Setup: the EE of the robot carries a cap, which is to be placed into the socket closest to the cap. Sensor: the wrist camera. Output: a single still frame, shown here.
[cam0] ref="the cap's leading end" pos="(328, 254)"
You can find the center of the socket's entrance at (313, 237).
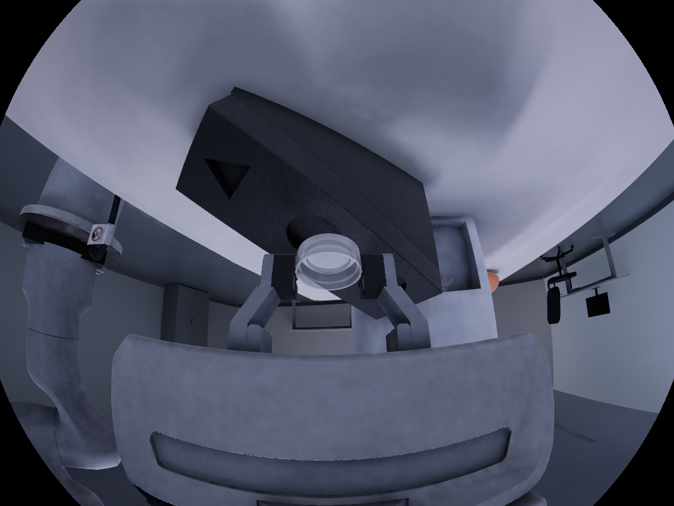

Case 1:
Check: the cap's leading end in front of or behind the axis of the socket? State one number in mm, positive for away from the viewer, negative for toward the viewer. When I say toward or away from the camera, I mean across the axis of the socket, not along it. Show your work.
Leading end at (328, 254), socket at (313, 237)
Gap along the axis ≈ 15.7 mm
Pushed straight in, it lands at (333, 233)
Its miss has a component of 9.1 px toward the viewer
Scale that way ≈ 1.29 px/mm
Offset = 9.1 / 1.29 = 7.1 mm
So: -7.1
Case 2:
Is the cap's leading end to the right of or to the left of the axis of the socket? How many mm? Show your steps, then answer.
Leading end at (328, 254), socket at (313, 237)
Gap along the axis ≈ 15.7 mm
Pushed straight in, it lands at (333, 233)
Its miss has a component of 18.0 px to the right
Scale that way ≈ 1.79 px/mm
Offset = 18.0 / 1.79 = 10.1 mm
So: right, 10.1 mm
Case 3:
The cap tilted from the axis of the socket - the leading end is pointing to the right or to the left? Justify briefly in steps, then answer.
Leading end at (328, 254)
10 mm back along its center line: (328, 270)
If it were straight, that would be at (324, 269)
The difference has a component of 3.8 px to the right
At about 2.09 px/mm, that's 3.8 / 2.09 = 1.8 mm
Its rear end leans asin(1.8 / 10) = 10° that way, so its leading end points to the left
So: left
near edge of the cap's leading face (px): (335, 232)
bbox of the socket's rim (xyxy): [286, 214, 342, 256]
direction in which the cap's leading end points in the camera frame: [-0.02, -0.77, 0.63]
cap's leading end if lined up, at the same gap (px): (307, 257)
